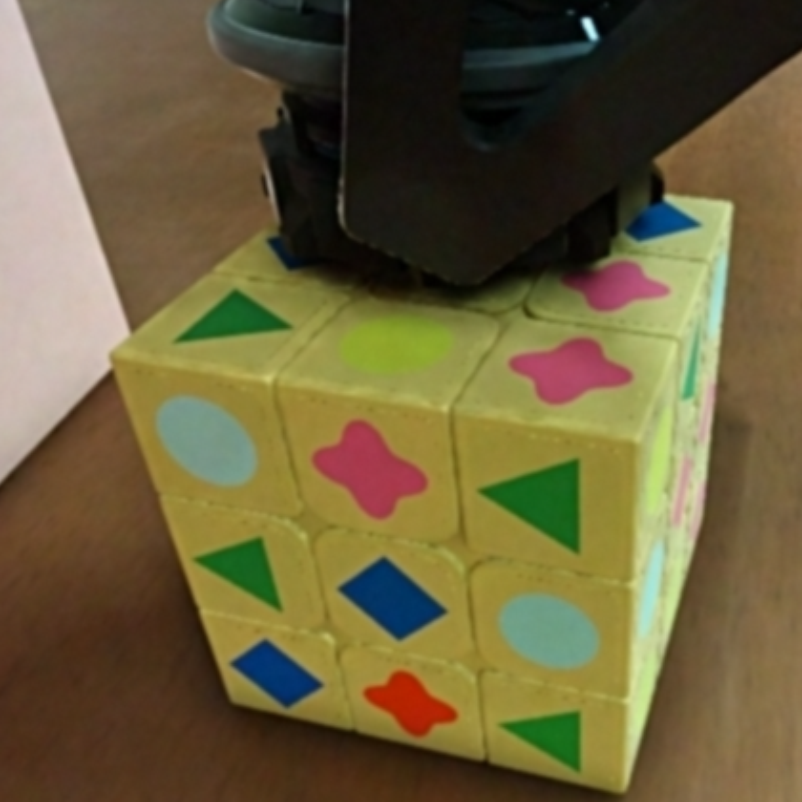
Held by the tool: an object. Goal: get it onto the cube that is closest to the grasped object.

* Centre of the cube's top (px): (461, 264)
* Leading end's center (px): (465, 198)
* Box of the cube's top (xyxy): [99, 156, 736, 439]
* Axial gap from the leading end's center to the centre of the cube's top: 2.0 mm
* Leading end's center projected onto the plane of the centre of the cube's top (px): (466, 213)

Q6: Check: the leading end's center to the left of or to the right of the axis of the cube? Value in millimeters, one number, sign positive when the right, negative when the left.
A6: 1.1

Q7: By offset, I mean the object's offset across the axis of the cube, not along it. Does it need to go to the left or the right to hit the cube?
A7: left

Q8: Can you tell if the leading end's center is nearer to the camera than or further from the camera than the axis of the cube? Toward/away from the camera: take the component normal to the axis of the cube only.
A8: Further

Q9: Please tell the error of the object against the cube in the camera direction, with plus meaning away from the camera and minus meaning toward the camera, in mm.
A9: +14.5 mm

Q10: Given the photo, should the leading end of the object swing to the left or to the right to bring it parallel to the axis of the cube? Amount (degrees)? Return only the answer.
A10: 0°
